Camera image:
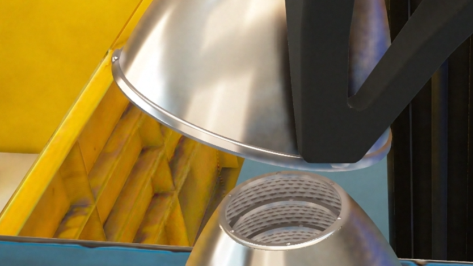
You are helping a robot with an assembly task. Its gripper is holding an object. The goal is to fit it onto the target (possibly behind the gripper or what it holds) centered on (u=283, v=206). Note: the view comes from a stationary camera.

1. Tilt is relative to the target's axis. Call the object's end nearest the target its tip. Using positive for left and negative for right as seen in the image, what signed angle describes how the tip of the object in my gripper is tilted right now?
21.7°

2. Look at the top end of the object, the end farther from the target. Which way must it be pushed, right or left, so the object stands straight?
Left

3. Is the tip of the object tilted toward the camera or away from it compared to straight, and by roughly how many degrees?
Toward the camera, 8.0°

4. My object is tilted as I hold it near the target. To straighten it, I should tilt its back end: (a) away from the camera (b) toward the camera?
b

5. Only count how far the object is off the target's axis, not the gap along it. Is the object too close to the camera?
No.
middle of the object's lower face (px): [254, 101]
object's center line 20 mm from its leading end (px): [277, 27]
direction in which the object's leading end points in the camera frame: [-0.31, 0.91, 0.29]
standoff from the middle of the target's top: 20.8 mm
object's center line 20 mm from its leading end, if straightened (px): [246, 29]
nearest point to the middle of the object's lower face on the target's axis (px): [277, 134]
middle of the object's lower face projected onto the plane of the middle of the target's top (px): [261, 171]
